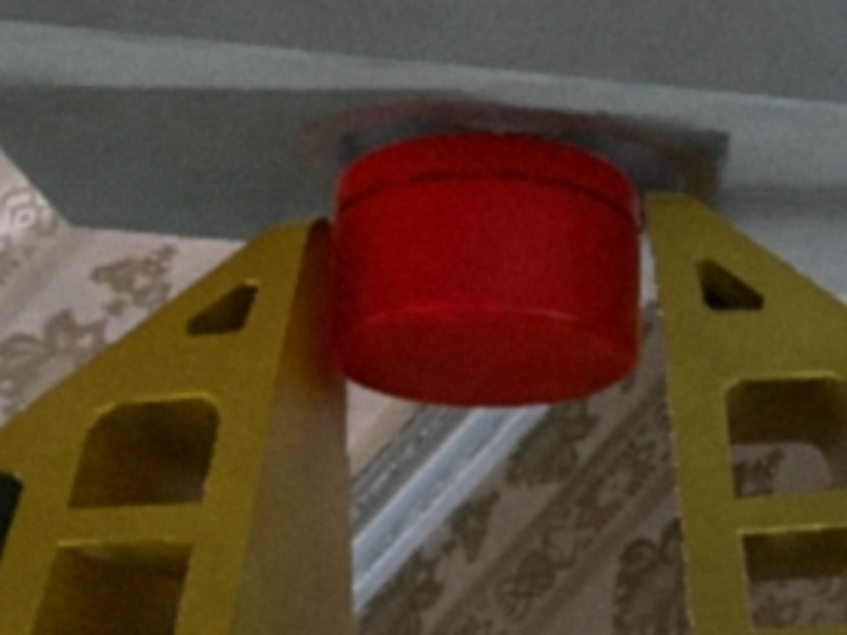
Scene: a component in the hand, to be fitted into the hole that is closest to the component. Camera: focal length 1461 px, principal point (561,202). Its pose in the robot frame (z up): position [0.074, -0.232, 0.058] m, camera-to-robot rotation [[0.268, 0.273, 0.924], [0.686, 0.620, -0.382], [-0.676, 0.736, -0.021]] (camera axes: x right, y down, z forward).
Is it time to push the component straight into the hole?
No. Tilt the component's rear end 2.8 degrees to the left and 9.7 degrees away from the viewer, pivoting on its leading end. Then slide it straight in.

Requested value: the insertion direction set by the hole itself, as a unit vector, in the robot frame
[0.00, -0.65, -0.76]

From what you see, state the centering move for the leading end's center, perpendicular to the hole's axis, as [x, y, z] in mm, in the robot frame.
[0.2, 1.2, -1.0]

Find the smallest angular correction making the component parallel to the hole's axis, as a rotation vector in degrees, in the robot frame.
[6, 6, -5]

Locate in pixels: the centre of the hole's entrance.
(504,174)

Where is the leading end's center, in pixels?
(486,201)

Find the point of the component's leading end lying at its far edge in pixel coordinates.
(483,260)

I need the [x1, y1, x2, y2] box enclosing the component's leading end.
[336, 130, 637, 260]

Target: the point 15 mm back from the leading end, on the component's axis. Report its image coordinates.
(481,347)

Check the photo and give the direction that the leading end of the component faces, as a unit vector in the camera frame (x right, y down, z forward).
[0.00, -0.91, 0.42]

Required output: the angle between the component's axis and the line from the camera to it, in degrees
65.1 degrees

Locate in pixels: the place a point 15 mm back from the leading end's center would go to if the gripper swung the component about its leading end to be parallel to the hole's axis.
(473,354)

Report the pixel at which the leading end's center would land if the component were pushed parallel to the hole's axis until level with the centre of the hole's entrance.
(488,174)
